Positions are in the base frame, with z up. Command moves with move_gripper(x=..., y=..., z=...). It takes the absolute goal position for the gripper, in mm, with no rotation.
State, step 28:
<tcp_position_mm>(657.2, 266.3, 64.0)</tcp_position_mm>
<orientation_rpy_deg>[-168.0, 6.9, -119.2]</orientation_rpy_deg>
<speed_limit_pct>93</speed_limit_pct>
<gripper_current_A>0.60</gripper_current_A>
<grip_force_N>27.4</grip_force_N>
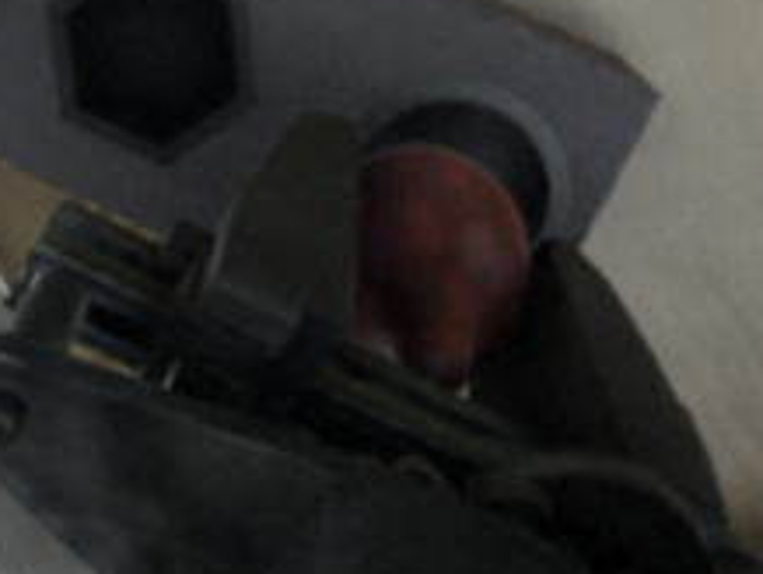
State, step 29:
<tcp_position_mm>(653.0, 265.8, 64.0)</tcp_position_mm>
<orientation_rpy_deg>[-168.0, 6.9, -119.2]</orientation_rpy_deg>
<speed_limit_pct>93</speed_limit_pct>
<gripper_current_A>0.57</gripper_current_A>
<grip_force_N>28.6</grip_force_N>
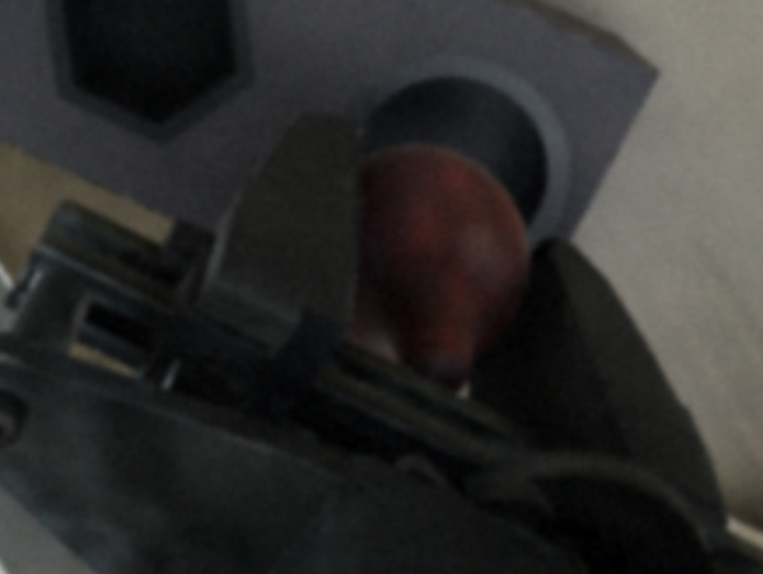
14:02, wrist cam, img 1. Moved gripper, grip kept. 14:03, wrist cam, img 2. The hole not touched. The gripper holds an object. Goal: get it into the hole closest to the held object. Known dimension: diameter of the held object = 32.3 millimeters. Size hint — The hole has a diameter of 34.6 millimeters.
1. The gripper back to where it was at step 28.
move_gripper(x=657.2, y=266.3, z=64.0)
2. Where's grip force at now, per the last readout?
28.6 N
